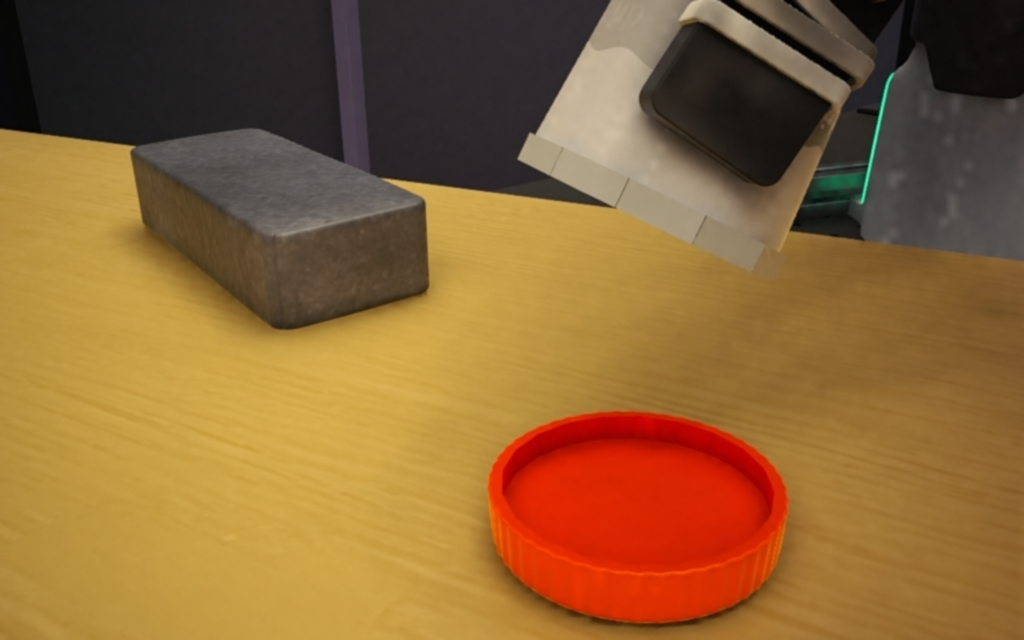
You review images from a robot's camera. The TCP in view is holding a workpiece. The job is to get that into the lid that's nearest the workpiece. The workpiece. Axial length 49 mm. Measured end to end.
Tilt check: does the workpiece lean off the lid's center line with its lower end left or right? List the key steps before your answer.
Lower end at (642, 219)
10 mm back along its center line: (671, 162)
If it were straight, that would be at (645, 158)
The difference has a component of 26.0 px right
At about 6.37 px/mm, that's 26.0 / 6.37 = 4.1 mm
Its back end leans asin(4.1 / 10) = 24° that way, so its lower end points left
=> Left
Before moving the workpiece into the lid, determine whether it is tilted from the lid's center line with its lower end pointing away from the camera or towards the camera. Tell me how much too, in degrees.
Towards, 16 degrees
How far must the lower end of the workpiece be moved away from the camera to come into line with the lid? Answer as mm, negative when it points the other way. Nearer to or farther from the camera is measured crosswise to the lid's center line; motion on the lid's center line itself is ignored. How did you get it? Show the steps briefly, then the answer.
Lower end at (642, 219), lid at (635, 481)
Gap along the axis ≈ 45.7 mm
Pushed straight in, it lands at (632, 463)
Its miss has a component of 17.2 px away from the camera
Scale that way ≈ 3.0 px/mm
Offset = 17.2 / 3.0 = 5.7 mm
=> -5.7
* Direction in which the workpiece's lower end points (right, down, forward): [-0.43, 0.89, 0.17]
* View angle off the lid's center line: 58 degrees
